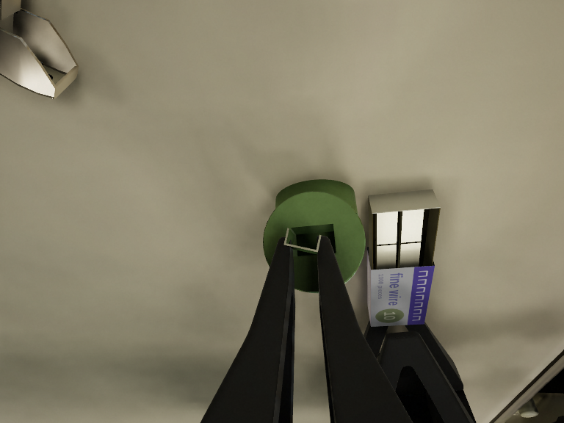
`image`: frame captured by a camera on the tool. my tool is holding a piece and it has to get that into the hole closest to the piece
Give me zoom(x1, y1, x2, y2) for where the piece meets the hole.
zoom(250, 200, 350, 300)
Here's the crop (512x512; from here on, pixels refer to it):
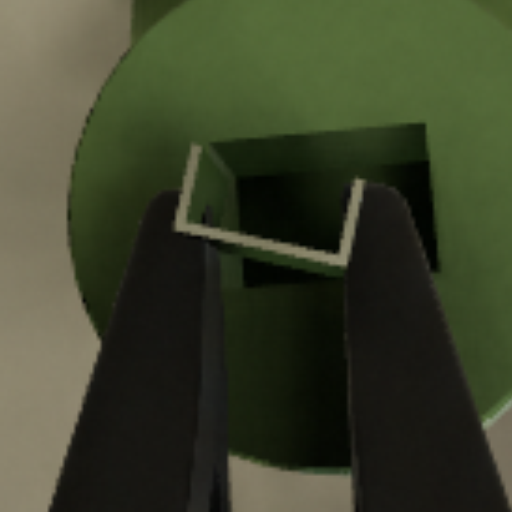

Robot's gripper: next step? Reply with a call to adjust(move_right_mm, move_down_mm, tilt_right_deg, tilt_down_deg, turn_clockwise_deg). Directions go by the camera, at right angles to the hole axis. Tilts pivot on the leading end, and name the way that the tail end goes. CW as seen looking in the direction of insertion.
adjust(2.3, -1.8, -4, -5, -17)

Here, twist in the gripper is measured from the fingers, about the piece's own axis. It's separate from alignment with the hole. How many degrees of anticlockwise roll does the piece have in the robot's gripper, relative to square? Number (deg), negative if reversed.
-14
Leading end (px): (283, 229)
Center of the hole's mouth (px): (322, 205)
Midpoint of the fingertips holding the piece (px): (278, 232)
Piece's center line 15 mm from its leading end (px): (275, 216)
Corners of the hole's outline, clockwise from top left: (208, 142), (425, 122), (439, 271), (218, 290)
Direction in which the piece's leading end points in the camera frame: [0.09, 0.14, 0.99]
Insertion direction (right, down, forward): [0.16, 0.22, 0.96]

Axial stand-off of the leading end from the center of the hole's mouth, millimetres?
Unclear from nearly end-on: about 0 to 5 mm. A look from the side would help.
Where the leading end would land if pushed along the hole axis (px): (287, 234)
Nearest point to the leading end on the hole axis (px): (319, 200)
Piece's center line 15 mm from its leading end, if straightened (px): (257, 194)
